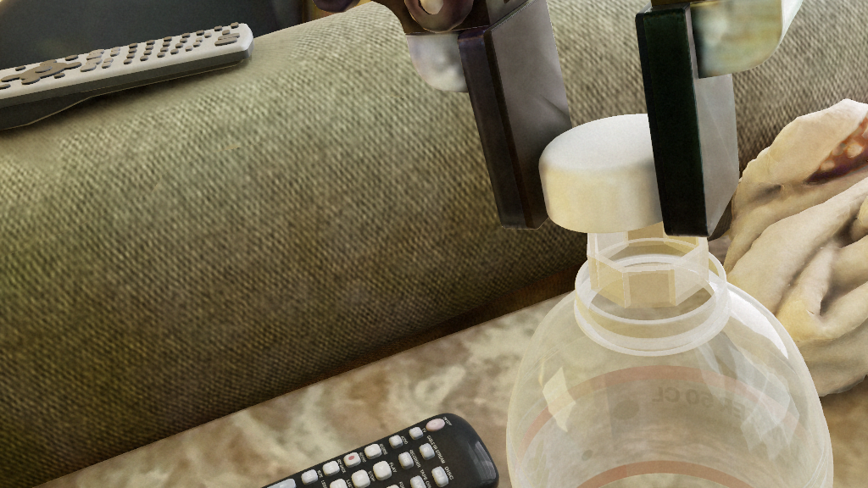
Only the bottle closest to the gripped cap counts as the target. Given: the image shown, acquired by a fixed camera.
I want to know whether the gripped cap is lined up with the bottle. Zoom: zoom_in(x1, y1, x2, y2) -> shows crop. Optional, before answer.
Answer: zoom_in(510, 70, 830, 390)
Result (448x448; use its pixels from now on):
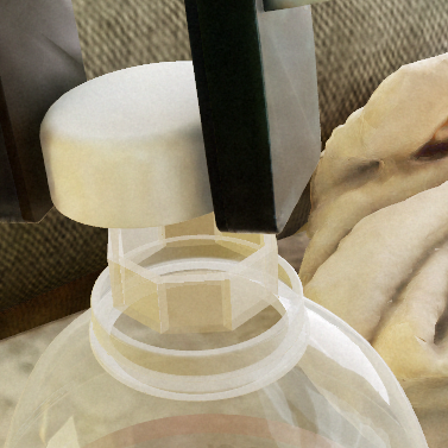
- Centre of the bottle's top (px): (189, 233)
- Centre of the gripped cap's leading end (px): (155, 177)
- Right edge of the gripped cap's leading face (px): (265, 160)
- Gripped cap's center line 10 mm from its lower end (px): (143, 105)
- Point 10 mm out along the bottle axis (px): (184, 164)
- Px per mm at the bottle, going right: 8.3
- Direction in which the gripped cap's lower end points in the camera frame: [0.26, 0.86, 0.44]
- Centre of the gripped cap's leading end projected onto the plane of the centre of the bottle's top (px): (158, 211)

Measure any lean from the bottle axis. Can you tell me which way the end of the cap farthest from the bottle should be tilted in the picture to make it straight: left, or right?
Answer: Right

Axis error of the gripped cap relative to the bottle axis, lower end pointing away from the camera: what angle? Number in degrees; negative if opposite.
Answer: -5

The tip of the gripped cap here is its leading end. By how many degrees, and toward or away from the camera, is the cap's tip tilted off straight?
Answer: 5 degrees, toward the camera.

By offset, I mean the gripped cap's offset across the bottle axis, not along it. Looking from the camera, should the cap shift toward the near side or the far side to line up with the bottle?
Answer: Near side

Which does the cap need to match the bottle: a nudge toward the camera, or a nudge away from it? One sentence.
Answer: It needs a nudge toward the camera.

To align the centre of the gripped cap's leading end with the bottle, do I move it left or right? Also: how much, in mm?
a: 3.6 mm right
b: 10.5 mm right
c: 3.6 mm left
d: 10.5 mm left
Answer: a

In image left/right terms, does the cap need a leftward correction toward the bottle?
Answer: No
